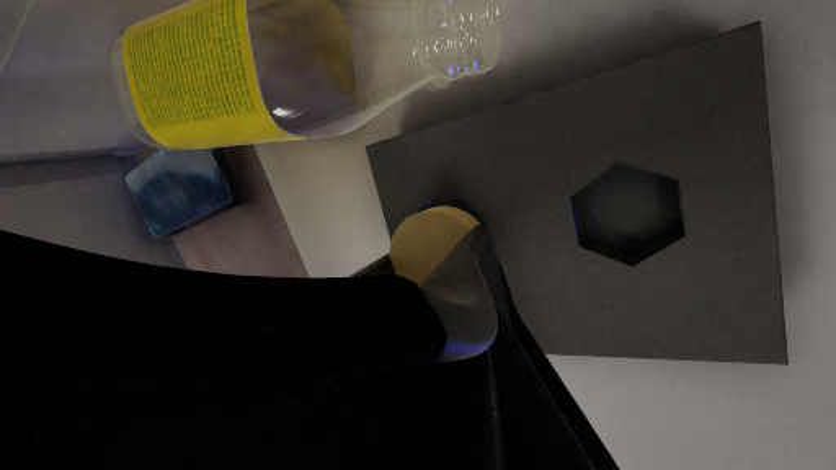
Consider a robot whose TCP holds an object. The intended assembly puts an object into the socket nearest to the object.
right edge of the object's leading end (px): (490,257)
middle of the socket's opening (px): (448,238)
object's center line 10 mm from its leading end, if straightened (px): (433,259)
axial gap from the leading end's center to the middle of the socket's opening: 12 mm
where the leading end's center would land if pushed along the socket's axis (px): (458,240)
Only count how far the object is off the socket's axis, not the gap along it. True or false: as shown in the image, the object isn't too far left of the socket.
True
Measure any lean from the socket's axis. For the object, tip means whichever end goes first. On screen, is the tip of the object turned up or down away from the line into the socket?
down
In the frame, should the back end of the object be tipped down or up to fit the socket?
down
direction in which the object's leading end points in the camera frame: [0.36, -0.18, 0.91]
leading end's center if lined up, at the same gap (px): (434,248)
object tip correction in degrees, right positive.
7
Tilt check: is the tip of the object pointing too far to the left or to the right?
left
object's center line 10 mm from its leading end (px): (436,257)
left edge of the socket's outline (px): (411,232)
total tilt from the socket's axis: 10°
